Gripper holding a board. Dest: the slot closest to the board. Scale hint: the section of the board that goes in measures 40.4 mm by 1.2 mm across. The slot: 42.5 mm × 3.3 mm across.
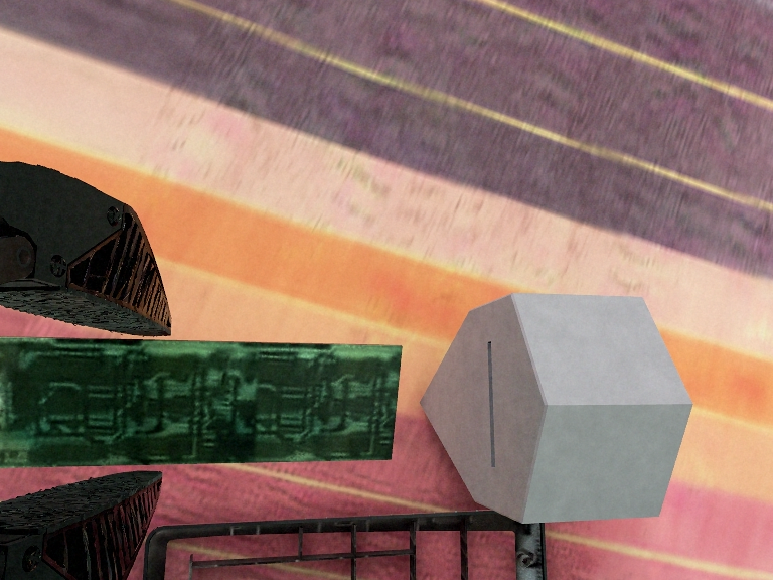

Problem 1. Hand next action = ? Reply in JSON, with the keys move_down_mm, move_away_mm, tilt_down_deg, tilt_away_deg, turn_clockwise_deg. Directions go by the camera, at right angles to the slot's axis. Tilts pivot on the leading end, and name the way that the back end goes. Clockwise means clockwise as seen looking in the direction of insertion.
{"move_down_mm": 0.4, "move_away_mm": -2.5, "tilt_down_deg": 0, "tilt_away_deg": 1, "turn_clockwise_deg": -22}
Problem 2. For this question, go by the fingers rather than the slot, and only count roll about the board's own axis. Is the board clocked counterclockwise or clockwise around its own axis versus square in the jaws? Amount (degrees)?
21 degrees clockwise
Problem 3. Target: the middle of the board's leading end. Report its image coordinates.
[396, 403]
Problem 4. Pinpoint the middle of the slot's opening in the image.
[491, 404]
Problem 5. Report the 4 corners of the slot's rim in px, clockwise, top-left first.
[487, 342], [491, 341], [495, 468], [491, 467]
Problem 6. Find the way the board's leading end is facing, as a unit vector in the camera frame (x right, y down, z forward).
[0.97, 0.04, 0.23]
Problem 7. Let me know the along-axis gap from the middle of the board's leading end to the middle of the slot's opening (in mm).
32.6
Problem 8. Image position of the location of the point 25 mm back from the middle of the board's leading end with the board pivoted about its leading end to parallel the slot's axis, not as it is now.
[321, 404]
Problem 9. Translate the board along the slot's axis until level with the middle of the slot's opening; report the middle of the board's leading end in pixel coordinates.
[488, 402]
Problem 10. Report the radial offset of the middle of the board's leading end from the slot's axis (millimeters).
2.5
